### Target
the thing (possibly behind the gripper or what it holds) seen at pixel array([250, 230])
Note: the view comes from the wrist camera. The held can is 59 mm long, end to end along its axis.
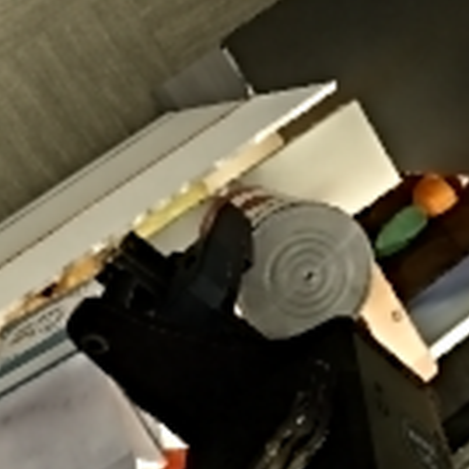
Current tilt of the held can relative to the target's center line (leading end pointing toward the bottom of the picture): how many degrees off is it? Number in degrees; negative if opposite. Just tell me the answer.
0.9

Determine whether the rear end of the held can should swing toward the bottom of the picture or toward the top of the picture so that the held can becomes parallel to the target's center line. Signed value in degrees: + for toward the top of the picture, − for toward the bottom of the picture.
-0.9

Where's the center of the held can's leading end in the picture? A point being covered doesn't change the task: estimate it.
(250, 239)

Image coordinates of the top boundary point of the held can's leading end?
(250, 185)

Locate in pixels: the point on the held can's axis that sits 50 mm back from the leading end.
(294, 269)

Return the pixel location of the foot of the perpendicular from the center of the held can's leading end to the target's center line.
(251, 230)

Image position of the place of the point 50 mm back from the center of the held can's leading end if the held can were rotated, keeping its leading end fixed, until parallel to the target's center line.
(293, 271)
